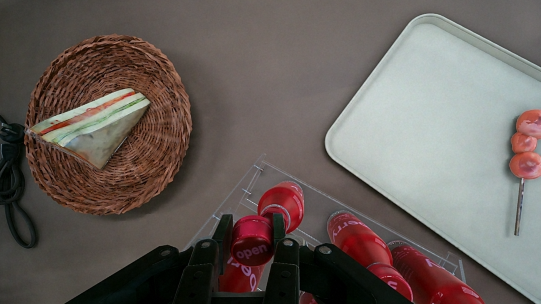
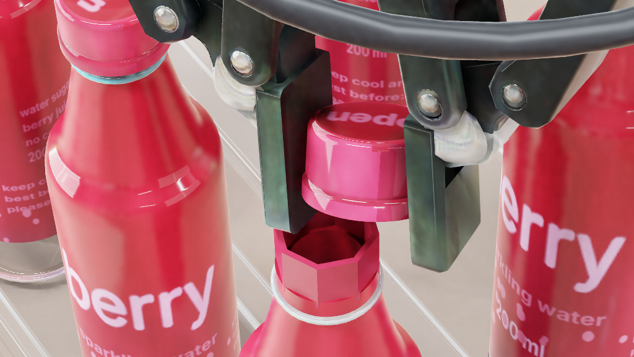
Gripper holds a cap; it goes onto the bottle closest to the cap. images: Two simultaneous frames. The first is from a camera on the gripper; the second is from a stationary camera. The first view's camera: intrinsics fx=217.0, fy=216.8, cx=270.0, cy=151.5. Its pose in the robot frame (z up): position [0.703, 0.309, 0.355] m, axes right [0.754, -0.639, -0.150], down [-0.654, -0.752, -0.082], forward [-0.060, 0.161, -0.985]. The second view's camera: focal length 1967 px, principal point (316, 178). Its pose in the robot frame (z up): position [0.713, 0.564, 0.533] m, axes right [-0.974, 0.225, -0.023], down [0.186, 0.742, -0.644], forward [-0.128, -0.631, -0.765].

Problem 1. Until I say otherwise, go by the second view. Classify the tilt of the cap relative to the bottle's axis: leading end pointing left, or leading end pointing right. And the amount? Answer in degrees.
Left, 4°
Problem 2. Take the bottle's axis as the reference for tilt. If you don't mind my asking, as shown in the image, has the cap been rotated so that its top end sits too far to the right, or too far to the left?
Its top end sits 4° too far to the right.
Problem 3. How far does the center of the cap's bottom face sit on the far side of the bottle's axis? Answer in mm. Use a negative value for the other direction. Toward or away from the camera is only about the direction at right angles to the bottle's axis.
-4.0
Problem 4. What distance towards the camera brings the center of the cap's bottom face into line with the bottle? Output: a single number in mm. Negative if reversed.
-4.0
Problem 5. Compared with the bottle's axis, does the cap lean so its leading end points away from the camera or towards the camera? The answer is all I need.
Towards
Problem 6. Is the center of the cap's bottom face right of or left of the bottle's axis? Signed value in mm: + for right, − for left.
9.6
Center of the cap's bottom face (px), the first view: (253, 232)
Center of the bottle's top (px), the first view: (271, 225)
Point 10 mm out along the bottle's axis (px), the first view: (269, 229)
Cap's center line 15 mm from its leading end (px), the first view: (252, 249)
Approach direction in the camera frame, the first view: [0.15, 0.08, 0.99]
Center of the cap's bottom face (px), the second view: (368, 195)
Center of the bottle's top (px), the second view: (326, 227)
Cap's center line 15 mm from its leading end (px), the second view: (372, 130)
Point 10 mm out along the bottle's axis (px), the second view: (325, 199)
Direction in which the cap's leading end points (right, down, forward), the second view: [-0.05, 0.93, 0.37]
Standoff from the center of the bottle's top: 15.7 mm
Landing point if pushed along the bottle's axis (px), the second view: (368, 240)
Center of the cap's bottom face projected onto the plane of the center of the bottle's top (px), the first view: (258, 226)
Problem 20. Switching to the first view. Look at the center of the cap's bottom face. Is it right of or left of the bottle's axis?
Left
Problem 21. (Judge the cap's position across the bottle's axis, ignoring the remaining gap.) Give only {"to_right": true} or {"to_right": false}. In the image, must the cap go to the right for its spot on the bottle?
{"to_right": true}
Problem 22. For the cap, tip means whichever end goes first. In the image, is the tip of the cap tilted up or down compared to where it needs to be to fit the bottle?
up
